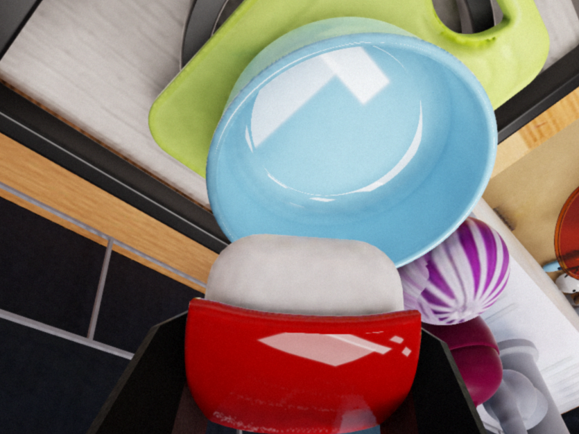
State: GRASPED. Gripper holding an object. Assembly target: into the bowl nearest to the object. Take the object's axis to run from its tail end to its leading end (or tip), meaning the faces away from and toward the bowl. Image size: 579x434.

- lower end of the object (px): x=303, y=289
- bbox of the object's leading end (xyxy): [237, 224, 381, 330]
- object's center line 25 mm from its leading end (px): x=297, y=409
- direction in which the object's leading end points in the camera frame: [0.01, -0.86, 0.50]
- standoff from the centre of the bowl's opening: 31 mm
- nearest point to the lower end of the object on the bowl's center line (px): x=388, y=273
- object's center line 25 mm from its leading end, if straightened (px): x=322, y=395
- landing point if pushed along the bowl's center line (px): x=287, y=198

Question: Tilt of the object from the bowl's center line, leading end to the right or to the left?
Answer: right

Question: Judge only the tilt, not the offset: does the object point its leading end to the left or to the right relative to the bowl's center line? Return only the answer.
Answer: right

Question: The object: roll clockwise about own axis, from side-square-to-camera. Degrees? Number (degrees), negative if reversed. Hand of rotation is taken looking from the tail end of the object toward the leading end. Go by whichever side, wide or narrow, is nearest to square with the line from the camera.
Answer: 1.5

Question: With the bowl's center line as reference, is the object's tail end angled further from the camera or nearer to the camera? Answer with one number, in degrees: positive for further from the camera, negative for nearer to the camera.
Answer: 11.6

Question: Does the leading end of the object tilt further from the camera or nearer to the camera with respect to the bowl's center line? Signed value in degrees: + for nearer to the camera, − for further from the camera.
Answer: 11.6
